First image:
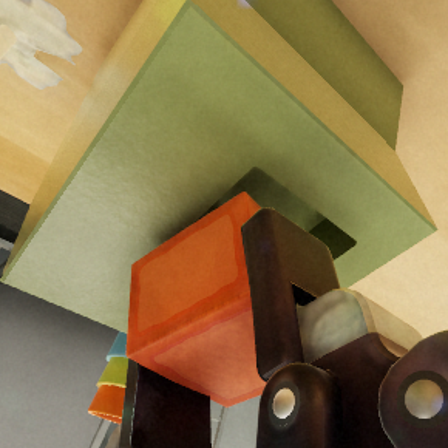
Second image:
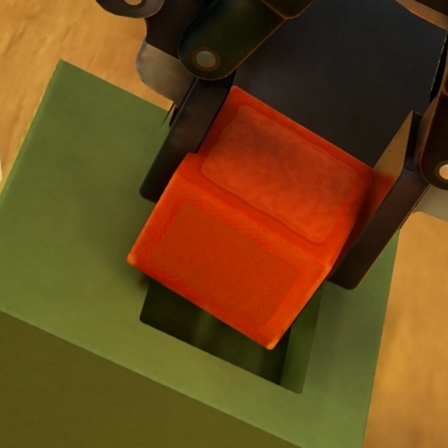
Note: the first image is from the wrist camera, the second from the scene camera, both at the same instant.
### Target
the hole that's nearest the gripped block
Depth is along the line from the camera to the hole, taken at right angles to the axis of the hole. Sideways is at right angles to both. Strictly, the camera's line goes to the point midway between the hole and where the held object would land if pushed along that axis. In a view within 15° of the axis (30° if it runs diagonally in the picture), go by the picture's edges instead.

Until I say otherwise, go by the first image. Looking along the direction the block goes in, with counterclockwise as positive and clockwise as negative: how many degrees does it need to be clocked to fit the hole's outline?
10.3°
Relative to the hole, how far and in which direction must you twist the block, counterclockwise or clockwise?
Twist it 10.3° counterclockwise.
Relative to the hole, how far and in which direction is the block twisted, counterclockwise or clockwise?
It's twisted 10.3° clockwise.
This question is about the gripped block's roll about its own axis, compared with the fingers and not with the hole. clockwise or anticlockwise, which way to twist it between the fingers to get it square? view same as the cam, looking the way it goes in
anticlockwise
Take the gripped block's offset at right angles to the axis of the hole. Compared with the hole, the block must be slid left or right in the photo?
Right
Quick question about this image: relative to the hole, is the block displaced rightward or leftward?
It's displaced leftward.
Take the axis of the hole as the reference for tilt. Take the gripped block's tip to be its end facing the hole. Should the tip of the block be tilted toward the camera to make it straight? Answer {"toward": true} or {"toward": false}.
{"toward": false}
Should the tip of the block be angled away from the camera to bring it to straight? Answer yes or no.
yes
